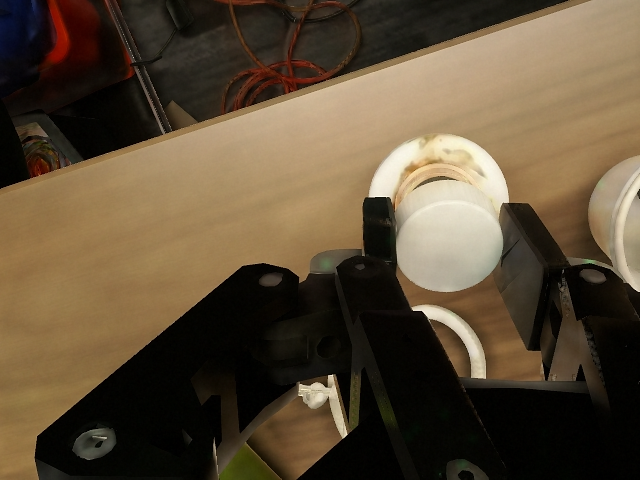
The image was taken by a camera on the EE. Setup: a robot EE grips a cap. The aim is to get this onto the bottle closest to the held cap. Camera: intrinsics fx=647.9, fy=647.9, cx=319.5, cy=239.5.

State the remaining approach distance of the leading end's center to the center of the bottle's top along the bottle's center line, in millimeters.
Can't tell exactly from nearly end-on: roughly 0 to 15 mm. A side view would settle it.
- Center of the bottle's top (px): [440, 211]
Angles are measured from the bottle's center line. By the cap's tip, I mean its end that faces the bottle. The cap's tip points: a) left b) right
a
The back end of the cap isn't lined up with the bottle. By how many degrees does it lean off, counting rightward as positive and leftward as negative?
+5°
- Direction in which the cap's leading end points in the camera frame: [0.05, -0.51, 0.86]
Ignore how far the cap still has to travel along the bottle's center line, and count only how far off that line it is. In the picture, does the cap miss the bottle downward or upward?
It misses downward in the picture.
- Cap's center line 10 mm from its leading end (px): [448, 246]
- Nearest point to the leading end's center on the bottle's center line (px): [441, 215]
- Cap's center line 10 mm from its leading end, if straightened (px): [445, 231]
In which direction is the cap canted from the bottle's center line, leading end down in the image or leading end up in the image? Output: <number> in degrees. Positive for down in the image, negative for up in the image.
-22
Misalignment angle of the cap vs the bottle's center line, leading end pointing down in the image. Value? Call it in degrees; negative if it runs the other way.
-22
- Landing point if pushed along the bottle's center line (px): [442, 222]
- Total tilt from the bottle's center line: 22 degrees
